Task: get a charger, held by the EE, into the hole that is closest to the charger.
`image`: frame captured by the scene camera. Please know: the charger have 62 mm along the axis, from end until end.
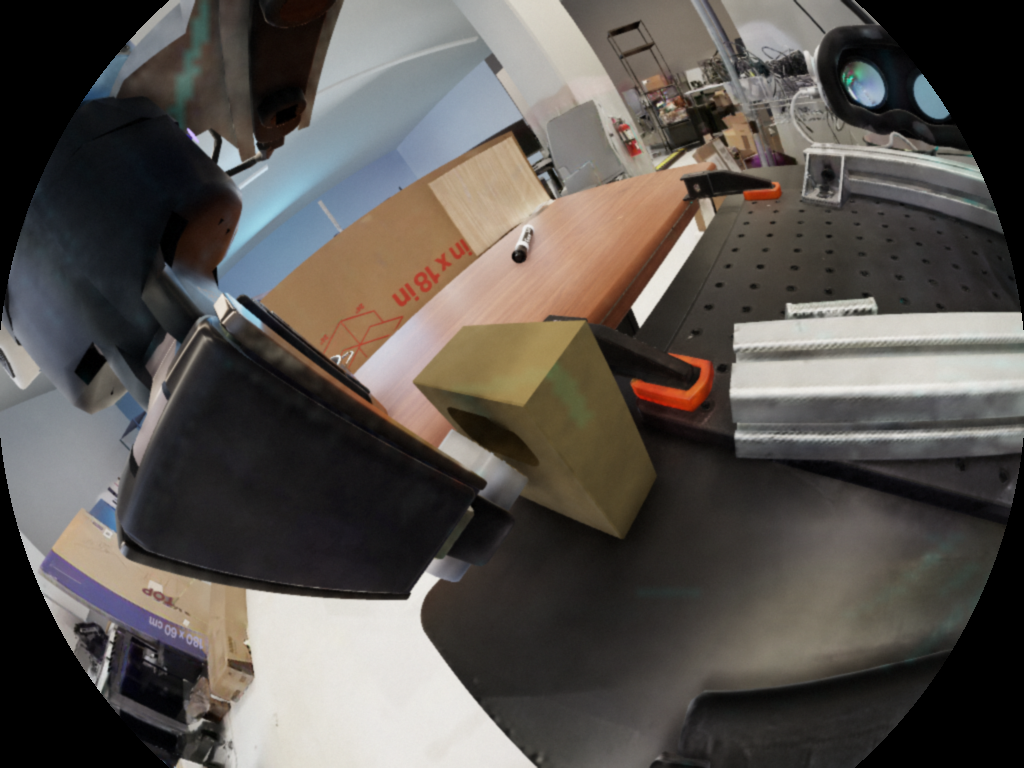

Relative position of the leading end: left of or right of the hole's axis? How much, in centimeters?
right, 0.32 cm

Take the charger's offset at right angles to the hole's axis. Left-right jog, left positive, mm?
3.2 mm

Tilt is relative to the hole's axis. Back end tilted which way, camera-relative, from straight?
Away from the camera.

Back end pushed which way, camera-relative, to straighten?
Toward the camera.

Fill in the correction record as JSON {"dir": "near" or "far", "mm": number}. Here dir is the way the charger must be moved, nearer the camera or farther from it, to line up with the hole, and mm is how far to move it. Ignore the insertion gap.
{"dir": "near", "mm": 5.0}

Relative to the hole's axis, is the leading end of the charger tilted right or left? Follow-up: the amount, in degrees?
left, 3°

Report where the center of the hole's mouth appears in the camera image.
(490, 436)

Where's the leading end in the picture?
(488, 452)

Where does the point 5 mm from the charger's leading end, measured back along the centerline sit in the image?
(481, 463)

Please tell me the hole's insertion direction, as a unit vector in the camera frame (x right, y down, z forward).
[0.56, -0.72, 0.40]

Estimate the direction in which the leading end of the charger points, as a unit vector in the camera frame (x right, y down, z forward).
[0.55, -0.80, 0.23]

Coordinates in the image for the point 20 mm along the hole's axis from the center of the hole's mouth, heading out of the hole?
(458, 478)

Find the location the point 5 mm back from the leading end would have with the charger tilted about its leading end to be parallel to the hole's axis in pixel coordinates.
(481, 463)

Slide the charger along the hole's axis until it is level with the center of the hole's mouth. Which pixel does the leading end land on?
(495, 444)
